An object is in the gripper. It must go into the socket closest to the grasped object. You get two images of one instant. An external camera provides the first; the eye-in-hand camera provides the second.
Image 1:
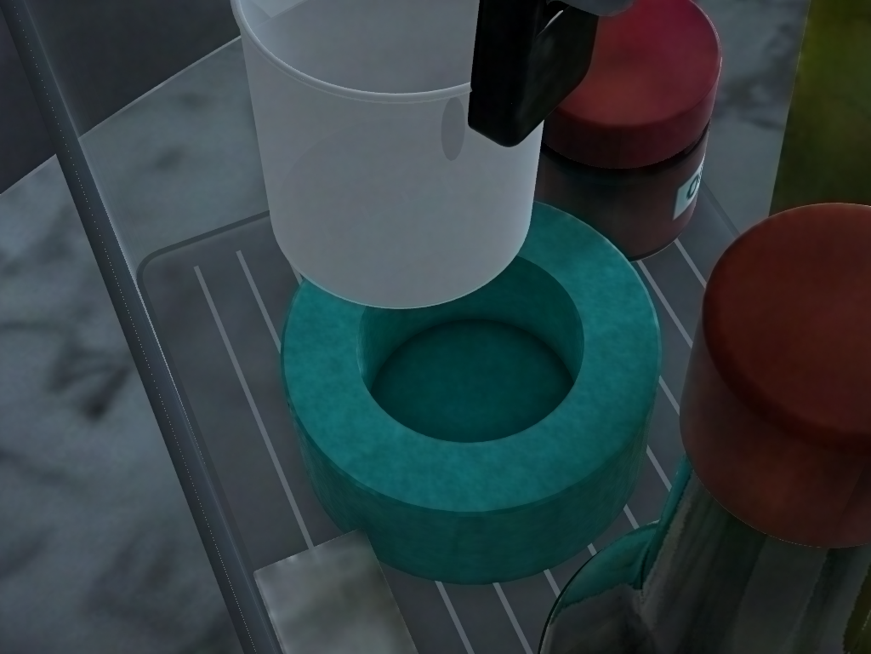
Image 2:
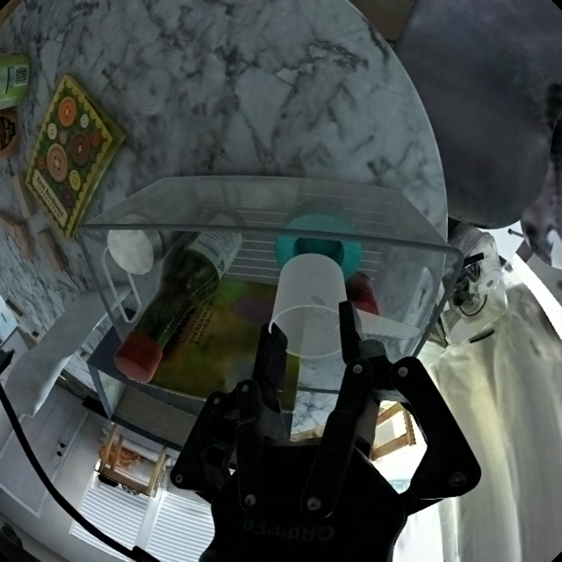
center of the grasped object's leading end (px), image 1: (401, 207)
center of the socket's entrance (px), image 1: (469, 340)
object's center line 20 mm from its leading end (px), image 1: (400, 124)
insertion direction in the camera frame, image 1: [0.04, 0.54, 0.84]
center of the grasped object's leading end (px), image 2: (311, 278)
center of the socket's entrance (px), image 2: (318, 254)
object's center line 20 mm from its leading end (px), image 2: (311, 299)
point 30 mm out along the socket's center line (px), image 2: (317, 273)
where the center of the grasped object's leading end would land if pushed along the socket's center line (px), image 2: (314, 240)
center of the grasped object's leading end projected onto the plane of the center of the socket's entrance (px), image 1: (419, 380)

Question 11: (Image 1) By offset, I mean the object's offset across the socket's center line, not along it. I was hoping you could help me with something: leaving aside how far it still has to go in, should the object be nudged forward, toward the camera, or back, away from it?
back

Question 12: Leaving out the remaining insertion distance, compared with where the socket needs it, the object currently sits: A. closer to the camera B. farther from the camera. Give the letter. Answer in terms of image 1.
A

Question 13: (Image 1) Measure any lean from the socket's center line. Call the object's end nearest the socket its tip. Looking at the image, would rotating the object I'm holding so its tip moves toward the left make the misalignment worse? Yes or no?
Yes

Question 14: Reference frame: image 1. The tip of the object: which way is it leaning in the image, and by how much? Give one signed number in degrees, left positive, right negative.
3°

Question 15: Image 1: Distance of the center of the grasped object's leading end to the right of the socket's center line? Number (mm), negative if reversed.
-10.9

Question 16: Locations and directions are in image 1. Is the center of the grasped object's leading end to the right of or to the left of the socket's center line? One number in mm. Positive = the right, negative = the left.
-10.9

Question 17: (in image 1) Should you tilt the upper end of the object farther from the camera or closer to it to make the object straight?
closer

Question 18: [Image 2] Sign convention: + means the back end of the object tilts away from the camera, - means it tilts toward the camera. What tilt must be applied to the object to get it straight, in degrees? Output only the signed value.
-4

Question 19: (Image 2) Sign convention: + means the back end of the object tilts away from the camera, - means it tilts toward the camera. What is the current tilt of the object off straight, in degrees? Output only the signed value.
+4
